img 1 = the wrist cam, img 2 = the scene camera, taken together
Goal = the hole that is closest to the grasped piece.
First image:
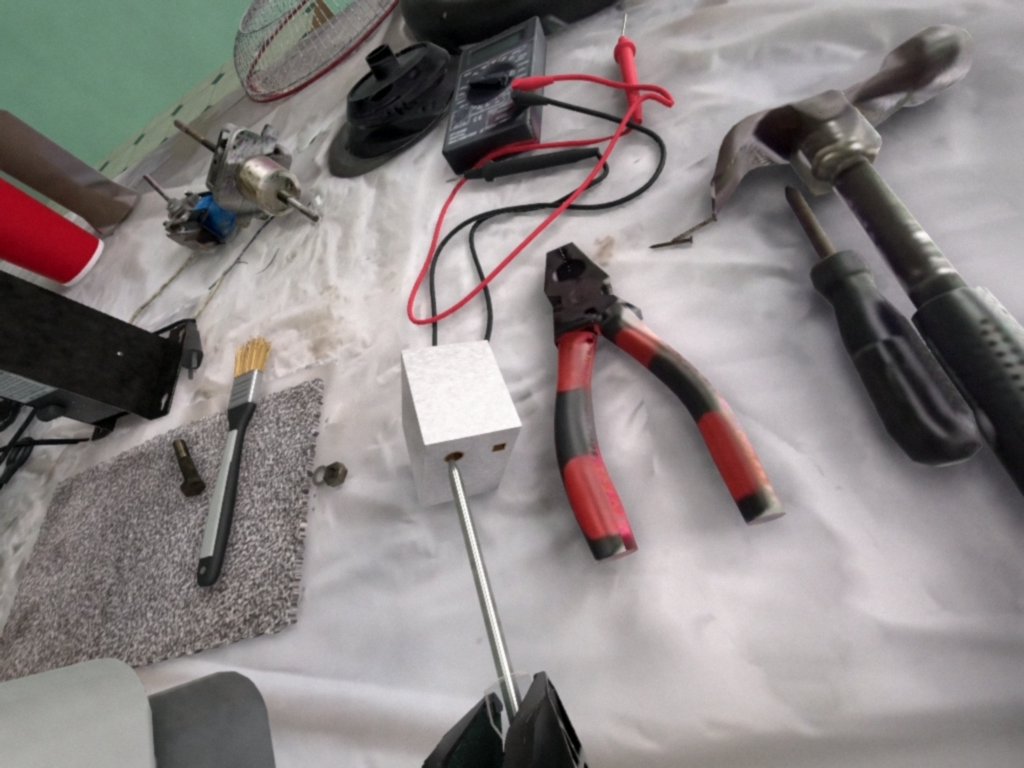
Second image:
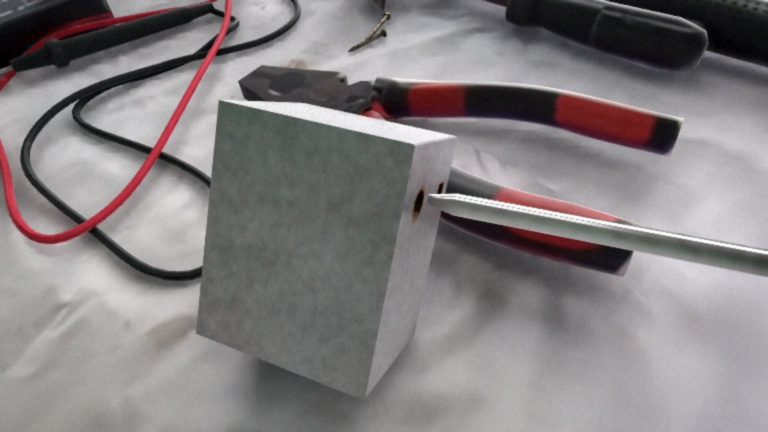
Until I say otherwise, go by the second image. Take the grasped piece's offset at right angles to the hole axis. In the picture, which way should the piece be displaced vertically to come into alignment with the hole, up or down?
Down

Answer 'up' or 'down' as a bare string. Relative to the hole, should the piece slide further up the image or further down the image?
down

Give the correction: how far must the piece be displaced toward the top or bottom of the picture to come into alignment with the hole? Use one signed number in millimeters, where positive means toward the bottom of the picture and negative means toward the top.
+1.7 mm

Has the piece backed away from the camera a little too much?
No

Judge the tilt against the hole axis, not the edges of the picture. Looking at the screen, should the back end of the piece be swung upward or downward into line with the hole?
downward

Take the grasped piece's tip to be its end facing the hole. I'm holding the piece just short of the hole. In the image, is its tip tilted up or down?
Down

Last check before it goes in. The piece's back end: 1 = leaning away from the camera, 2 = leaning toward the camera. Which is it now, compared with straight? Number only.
2
